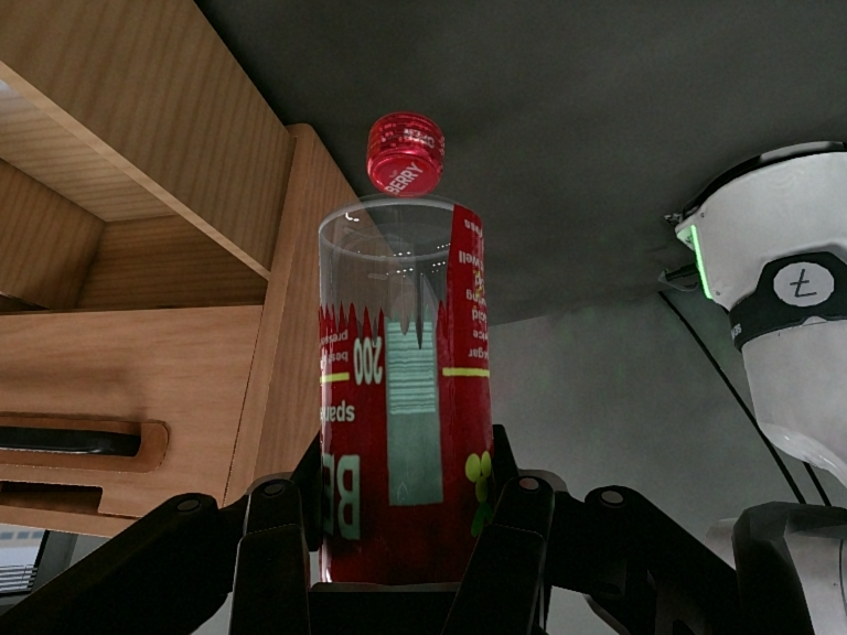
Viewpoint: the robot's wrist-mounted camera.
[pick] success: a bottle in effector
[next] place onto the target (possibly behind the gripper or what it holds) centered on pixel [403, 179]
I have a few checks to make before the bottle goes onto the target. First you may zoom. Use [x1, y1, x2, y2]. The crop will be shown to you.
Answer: [200, 10, 660, 470]
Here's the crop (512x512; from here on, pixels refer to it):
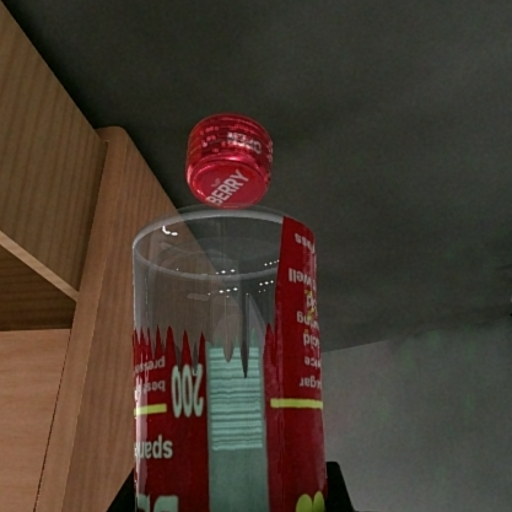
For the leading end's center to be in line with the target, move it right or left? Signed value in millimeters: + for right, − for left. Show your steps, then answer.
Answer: Leading end at [223, 236], target at [227, 189]
Gap along the axis ≈ 21.0 mm
Pushed straight on, it lands at [228, 179]
Its miss has a component of 0.7 px right
Scale that way ≈ 3.13 px/mm
Offset = 0.7 / 3.13 = 0.2 mm
Final answer: -0.2
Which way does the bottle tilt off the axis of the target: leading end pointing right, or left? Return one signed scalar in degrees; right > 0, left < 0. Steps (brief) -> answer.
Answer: Leading end at [223, 236]
50 mm back along its center line: [228, 403]
If it were straight, that would be at [209, 398]
The difference has a component of 20.2 px right
At about 3.63 px/mm, that's 20.2 / 3.63 = 5.6 mm
Its tail end leans asin(5.6 / 50) = 6° that way, so its leading end points left
Final answer: -6
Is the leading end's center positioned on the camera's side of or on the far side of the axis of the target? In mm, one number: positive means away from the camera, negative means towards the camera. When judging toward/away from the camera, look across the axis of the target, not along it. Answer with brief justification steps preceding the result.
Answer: Leading end at [223, 236], target at [227, 189]
Gap along the axis ≈ 21.0 mm
Pushed straight on, it lands at [228, 179]
Its miss has a component of 9.9 px towards the camera
Scale that way ≈ 1.97 px/mm
Offset = 9.9 / 1.97 = 5.0 mm
Final answer: -5.0
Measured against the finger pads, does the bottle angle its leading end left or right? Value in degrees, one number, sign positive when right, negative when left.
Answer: -1
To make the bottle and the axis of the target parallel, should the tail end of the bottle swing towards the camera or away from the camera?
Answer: Towards
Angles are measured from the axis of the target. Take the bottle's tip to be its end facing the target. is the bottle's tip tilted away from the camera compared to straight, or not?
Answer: no
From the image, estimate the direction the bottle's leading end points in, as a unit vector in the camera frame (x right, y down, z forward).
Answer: [-0.04, -0.98, 0.19]
